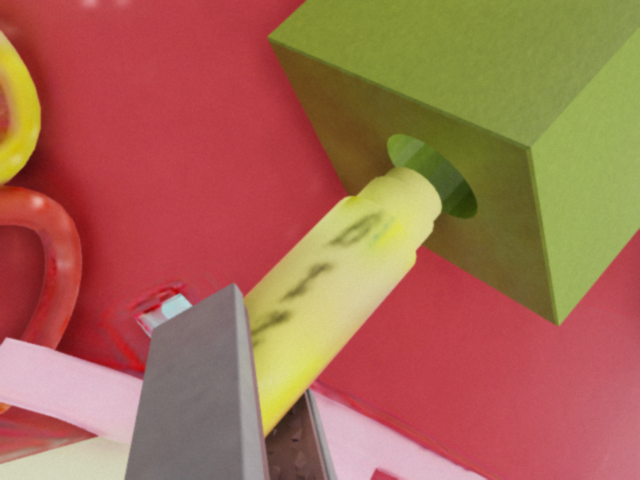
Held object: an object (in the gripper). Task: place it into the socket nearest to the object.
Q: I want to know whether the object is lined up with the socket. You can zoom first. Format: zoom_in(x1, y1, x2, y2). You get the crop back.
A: zoom_in(210, 80, 540, 410)
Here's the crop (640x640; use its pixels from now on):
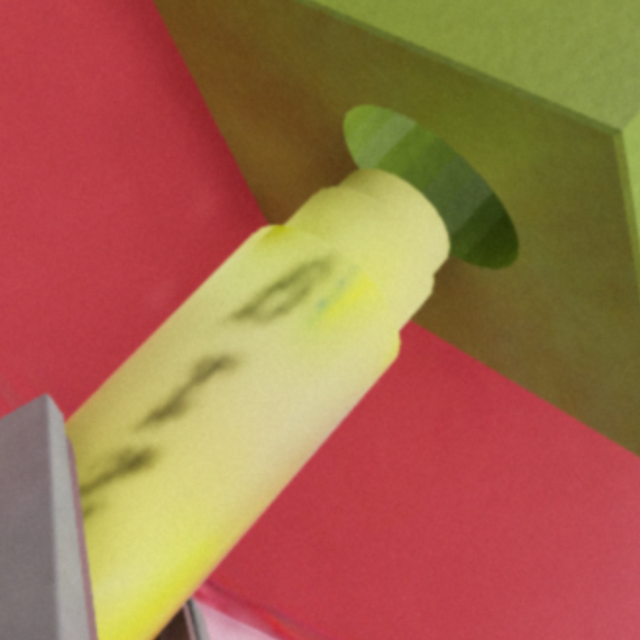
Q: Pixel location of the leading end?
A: (394, 220)
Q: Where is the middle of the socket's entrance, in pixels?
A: (428, 189)
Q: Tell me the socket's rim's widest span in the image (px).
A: 224 px
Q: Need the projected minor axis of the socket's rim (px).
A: 87 px
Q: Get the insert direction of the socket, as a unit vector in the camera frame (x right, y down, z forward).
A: [0.68, -0.71, 0.21]
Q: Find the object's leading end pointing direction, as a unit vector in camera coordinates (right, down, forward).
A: [0.63, -0.64, 0.44]
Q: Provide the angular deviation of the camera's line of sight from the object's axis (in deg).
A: 55.8 degrees
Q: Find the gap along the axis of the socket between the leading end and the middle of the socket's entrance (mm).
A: 2 mm
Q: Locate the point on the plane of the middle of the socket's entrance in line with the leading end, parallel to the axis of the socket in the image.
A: (405, 208)
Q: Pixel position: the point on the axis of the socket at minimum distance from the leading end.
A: (416, 201)
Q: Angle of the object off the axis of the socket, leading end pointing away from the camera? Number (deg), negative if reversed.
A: 13.9
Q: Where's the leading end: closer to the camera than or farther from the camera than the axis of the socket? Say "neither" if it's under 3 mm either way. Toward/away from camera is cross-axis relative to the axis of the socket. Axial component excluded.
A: Farther
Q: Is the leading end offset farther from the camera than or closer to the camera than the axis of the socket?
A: Farther
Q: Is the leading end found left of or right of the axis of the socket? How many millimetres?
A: 0 mm
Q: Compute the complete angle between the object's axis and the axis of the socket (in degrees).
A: 13.9 degrees
